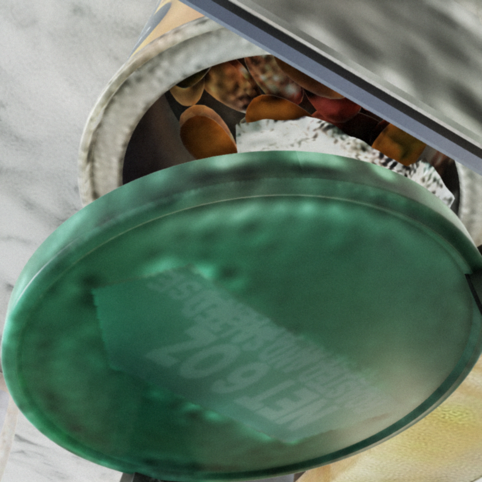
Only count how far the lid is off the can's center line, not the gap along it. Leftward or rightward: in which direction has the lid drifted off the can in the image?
Leftward
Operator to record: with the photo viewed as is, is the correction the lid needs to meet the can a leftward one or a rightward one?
Rightward
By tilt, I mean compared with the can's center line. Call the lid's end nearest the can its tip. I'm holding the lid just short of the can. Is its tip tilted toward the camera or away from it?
Away from the camera.
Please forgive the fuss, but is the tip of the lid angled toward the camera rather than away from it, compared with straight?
No
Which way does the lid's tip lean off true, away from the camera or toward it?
Away
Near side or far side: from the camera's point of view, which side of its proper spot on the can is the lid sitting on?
Far side
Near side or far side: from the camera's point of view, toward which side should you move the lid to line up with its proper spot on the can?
Near side
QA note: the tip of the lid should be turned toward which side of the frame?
Right
